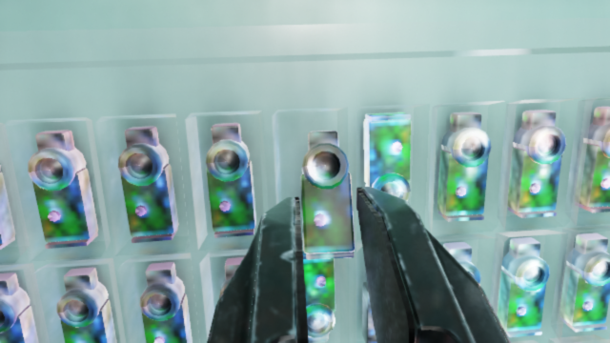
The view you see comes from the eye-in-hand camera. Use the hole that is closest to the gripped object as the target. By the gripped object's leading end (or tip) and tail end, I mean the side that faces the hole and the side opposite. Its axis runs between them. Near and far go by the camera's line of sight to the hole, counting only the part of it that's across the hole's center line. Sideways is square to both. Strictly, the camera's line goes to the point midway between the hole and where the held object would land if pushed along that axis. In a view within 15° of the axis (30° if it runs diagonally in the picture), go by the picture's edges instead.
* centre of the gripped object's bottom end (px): x=325, y=194
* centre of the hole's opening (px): x=311, y=178
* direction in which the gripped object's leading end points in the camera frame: [-0.01, 0.15, 0.99]
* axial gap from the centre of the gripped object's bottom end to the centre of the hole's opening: 10.4 mm
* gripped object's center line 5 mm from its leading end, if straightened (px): x=327, y=200
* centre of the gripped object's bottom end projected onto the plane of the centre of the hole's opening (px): x=320, y=184

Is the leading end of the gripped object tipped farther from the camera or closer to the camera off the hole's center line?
farther

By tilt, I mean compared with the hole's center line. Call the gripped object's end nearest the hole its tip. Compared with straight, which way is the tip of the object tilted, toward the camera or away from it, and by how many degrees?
Away from the camera, 22°

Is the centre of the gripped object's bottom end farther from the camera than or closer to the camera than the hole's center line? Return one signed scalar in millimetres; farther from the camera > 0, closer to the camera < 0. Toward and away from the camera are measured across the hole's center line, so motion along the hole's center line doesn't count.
2.8

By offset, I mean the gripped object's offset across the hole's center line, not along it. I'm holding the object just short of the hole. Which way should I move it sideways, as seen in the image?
Left.
